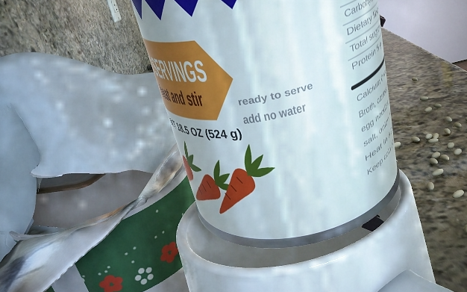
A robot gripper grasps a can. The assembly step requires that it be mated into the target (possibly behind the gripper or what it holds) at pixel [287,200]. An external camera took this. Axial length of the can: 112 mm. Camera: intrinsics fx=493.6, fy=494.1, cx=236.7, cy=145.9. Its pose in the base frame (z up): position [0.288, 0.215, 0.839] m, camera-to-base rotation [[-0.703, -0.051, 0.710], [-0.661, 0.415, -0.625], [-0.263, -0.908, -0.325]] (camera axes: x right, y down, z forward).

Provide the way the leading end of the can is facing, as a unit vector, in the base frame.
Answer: [0.09, -0.05, -0.99]

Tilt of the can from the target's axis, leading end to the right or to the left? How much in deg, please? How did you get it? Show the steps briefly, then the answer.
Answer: Leading end at (294, 184)
50 mm back along its center line: (266, 56)
If it were straight, that would be at (261, 54)
The difference has a component of 4.1 px to the right
At about 2.99 px/mm, that's 4.1 / 2.99 = 1.4 mm
Its top leans asin(1.4 / 50) = 2° that way, so its leading end points to the left
Answer: 2° left

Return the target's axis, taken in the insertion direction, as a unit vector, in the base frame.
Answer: [0.00, 0.00, -1.00]

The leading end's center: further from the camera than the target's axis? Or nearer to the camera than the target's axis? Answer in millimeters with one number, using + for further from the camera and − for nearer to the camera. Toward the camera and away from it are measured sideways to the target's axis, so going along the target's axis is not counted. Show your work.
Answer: Leading end at (294, 184), target at (287, 200)
Gap along the axis ≈ 5.7 mm
Pushed straight in, it lands at (297, 197)
Its miss has a component of 0.4 px further from the camera
Scale that way ≈ 1.19 px/mm
Offset = 0.4 / 1.19 = 0.3 mm
Answer: +0.3

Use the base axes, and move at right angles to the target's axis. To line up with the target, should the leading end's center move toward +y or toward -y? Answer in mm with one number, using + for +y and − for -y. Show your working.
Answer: Move to the right ≈ -3.9 mm, along [-0.72, -0.69, 0.00]
Move further from the camera ≈ -0.4 mm, along [0.69, -0.72, 0.00]
y: -3.9 × -0.69 + -0.4 × -0.72 = 3.0 mm
Answer: +3.0

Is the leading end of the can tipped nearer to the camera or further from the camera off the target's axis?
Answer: Further

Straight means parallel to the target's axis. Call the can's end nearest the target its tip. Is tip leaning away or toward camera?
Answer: away

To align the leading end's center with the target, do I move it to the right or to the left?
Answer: Left

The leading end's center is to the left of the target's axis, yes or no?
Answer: No
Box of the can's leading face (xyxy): [197, 137, 399, 248]
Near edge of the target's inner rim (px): (302, 260)
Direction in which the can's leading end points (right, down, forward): [0.23, 0.88, 0.42]
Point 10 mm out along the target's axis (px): (281, 176)
